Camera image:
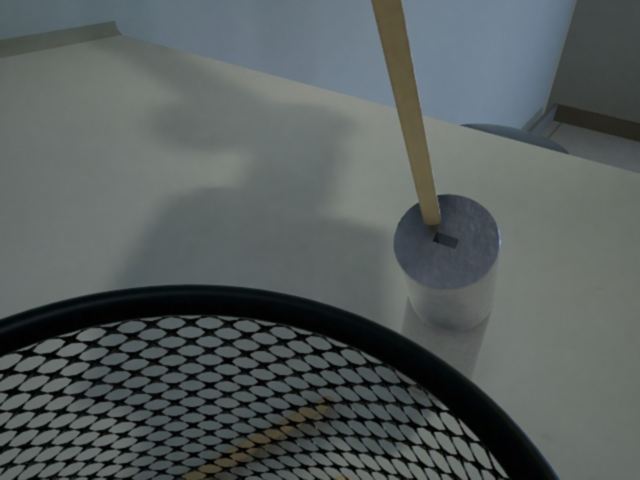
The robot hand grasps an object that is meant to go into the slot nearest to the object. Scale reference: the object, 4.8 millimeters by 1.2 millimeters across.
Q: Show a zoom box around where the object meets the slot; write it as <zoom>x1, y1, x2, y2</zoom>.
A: <zoom>380, 170, 480, 270</zoom>
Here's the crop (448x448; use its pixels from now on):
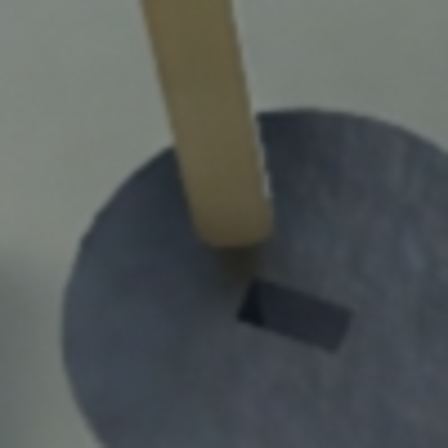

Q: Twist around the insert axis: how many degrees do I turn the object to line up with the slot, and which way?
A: 25°, clockwise

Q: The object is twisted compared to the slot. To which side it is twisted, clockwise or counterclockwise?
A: Counterclockwise

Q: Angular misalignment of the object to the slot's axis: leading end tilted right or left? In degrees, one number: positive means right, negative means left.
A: 1

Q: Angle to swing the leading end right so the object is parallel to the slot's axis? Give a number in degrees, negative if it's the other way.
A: -1

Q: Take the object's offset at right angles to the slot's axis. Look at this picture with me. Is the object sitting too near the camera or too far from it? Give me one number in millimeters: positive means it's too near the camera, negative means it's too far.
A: -5.4 mm

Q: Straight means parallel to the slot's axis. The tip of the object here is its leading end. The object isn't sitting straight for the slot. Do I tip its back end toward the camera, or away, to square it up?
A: Toward

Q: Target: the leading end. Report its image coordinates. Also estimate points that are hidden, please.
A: [237, 238]

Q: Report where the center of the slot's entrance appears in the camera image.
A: [294, 315]

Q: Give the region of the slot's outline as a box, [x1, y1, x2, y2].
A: [234, 276, 355, 354]

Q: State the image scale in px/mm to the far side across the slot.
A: 14.8

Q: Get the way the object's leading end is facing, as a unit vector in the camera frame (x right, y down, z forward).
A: [0.25, 0.42, 0.87]

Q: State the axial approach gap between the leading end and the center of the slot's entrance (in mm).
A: 0.9

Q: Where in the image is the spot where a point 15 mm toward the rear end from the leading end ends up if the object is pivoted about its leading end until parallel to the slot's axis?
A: [220, 131]

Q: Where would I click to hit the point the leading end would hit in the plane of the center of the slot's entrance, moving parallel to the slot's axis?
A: [238, 244]

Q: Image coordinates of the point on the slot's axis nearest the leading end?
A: [294, 309]

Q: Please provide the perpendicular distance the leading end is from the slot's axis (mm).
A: 6.1
